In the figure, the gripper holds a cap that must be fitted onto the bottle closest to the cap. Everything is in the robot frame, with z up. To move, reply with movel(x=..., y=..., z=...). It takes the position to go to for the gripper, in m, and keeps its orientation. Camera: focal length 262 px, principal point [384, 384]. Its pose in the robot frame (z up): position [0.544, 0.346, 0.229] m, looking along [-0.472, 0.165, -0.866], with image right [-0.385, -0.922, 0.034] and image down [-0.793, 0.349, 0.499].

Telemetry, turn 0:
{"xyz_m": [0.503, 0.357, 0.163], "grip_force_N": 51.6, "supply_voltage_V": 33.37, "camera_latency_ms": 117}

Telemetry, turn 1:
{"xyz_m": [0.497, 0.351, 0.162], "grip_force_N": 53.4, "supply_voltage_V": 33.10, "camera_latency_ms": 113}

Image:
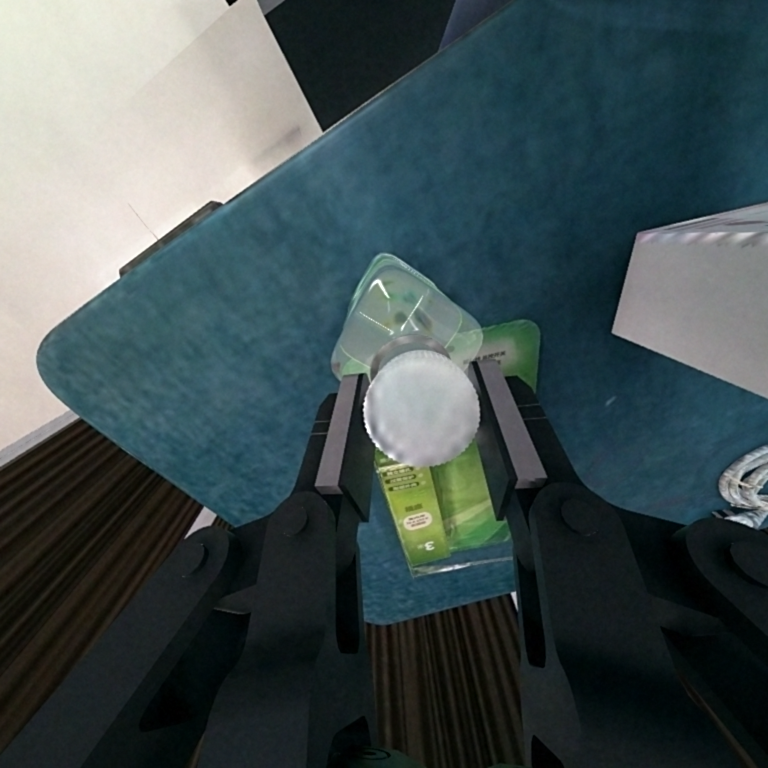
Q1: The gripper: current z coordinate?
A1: 0.162 m
